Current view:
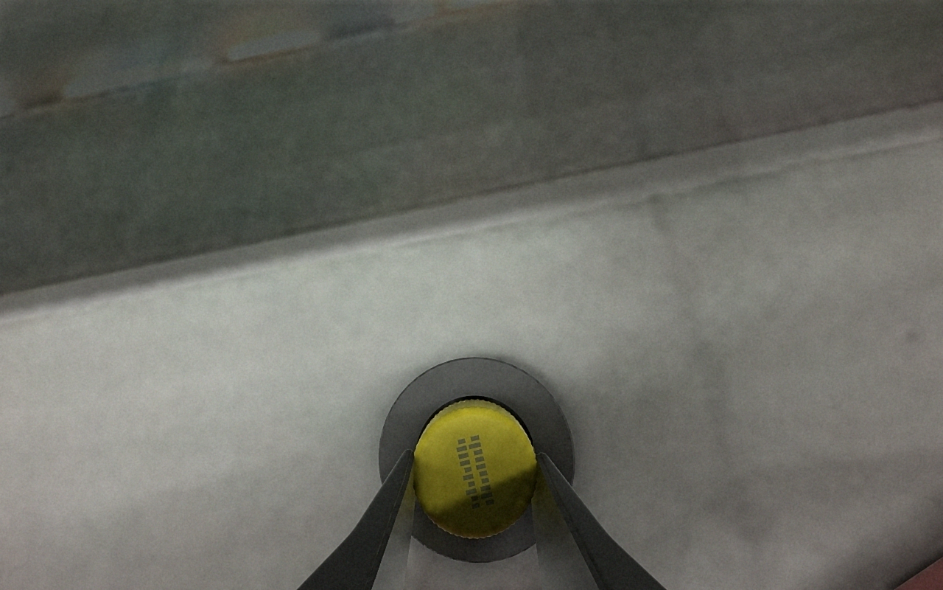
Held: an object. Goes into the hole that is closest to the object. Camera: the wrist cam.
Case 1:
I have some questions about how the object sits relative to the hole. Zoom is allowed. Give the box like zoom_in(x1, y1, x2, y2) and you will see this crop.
zoom_in(350, 340, 600, 590)
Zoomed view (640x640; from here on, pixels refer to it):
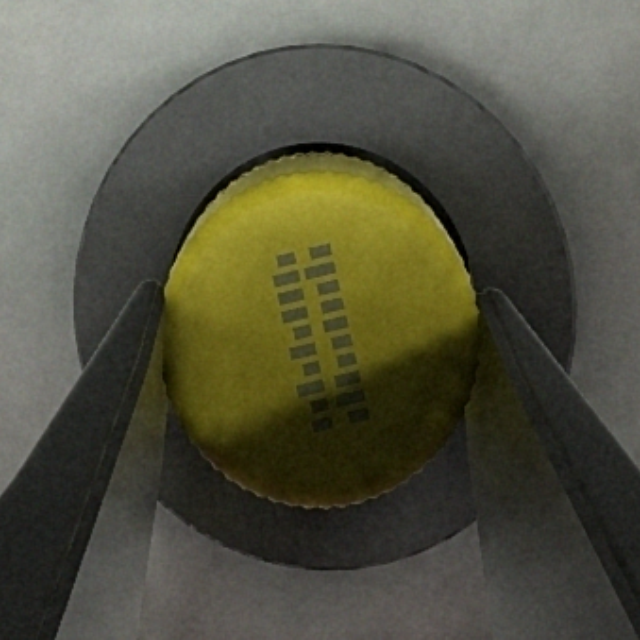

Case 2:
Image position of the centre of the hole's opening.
[319, 299]

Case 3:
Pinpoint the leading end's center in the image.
[318, 296]

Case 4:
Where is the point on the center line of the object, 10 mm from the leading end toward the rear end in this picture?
[318, 317]

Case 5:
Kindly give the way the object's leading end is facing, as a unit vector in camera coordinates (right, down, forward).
[0.00, 0.14, 0.99]

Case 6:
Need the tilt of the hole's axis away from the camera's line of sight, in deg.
12

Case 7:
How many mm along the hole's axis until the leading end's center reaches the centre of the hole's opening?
Can't tell exactly when looking along the axis: probably 0 to 9 mm. A look from the side would settle it.

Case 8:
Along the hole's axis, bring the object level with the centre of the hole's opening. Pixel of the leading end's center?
[319, 294]

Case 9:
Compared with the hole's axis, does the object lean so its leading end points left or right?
left

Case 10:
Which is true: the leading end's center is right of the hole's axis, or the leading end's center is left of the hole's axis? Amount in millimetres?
0.1 mm left

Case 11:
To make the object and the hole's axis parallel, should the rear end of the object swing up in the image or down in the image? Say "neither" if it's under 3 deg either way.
neither

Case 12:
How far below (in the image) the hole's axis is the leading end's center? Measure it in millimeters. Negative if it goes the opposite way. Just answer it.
-0.6

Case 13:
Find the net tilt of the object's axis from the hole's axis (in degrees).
5
